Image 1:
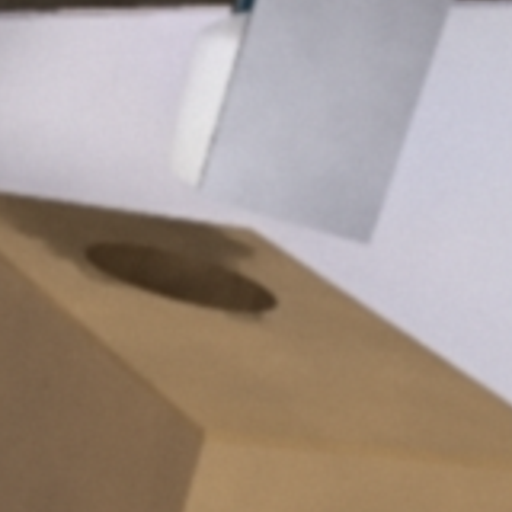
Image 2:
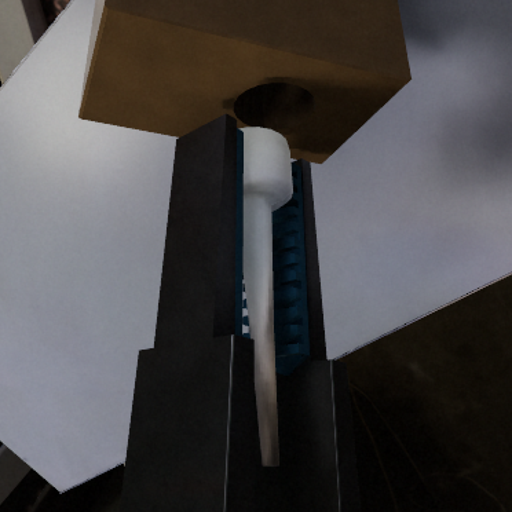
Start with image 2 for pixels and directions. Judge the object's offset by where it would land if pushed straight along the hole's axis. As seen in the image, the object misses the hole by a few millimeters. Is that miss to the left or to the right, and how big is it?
To the left, 6.5 mm

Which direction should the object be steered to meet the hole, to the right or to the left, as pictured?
It should be steered to the right.

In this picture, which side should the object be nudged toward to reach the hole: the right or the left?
It should be nudged toward the right.

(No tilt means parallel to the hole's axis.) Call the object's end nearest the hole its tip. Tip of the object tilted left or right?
Left

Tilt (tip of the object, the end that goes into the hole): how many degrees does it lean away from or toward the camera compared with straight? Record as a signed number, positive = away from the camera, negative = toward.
2°
